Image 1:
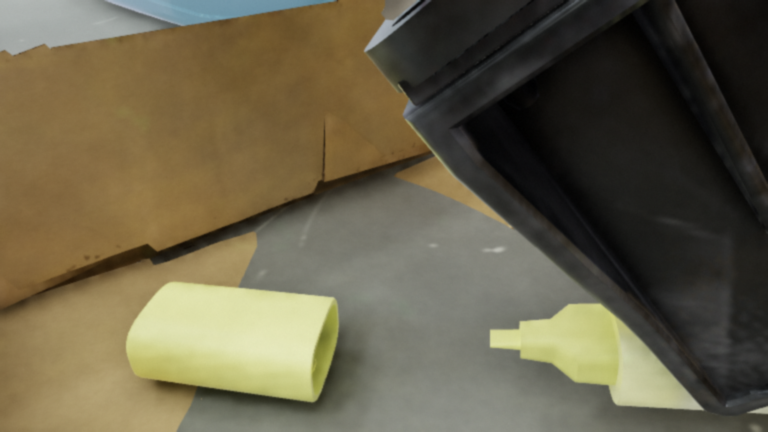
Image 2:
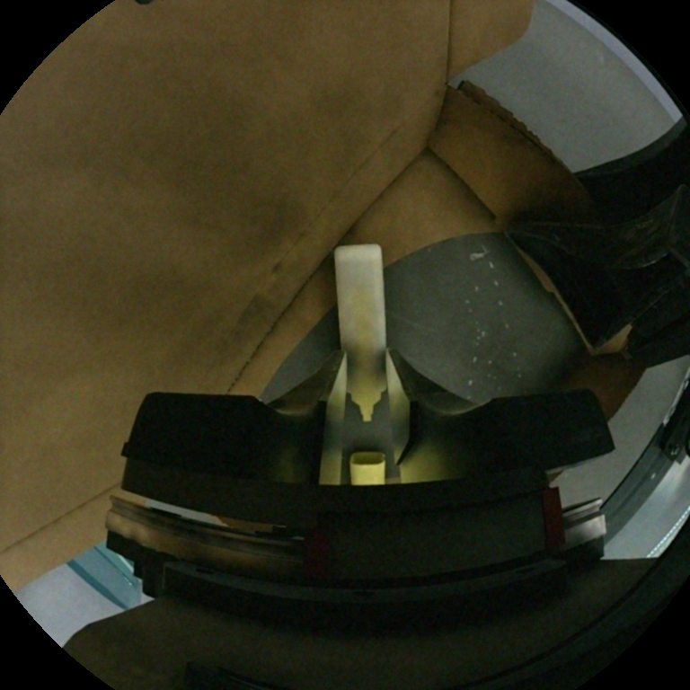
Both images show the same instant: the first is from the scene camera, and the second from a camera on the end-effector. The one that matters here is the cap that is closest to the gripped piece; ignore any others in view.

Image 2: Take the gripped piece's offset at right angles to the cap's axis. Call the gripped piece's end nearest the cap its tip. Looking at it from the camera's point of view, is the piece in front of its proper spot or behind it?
front
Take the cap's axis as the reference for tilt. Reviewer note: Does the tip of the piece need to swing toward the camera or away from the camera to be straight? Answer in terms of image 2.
The tip needs to swing 5° toward the camera.
